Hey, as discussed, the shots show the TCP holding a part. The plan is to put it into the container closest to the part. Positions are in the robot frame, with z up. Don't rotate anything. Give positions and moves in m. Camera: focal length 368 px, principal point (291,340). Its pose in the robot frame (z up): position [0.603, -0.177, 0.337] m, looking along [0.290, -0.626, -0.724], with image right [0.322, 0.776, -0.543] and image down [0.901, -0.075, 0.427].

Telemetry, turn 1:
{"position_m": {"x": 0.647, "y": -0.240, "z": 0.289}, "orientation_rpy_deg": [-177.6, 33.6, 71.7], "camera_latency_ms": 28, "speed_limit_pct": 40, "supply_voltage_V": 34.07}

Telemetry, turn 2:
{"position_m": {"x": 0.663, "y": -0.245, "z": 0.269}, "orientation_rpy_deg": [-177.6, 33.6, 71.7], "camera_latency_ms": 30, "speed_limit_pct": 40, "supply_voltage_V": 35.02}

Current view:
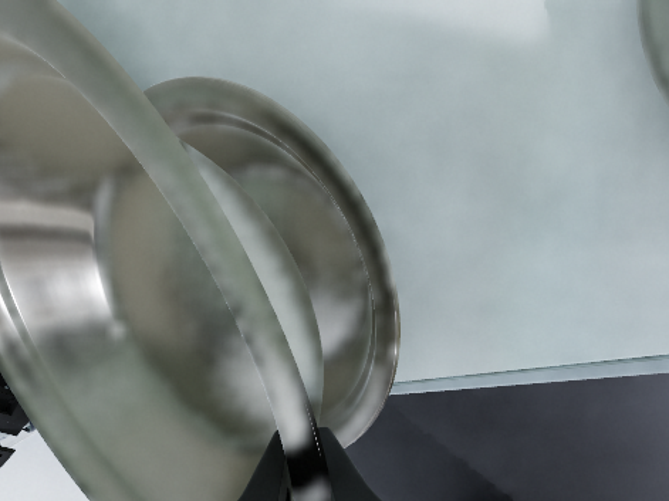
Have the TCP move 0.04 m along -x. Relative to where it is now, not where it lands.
{"x": -0.040, "y": 0.000, "z": 0.000}

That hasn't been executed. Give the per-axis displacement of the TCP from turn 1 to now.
{"x": 0.016, "y": -0.005, "z": -0.020}
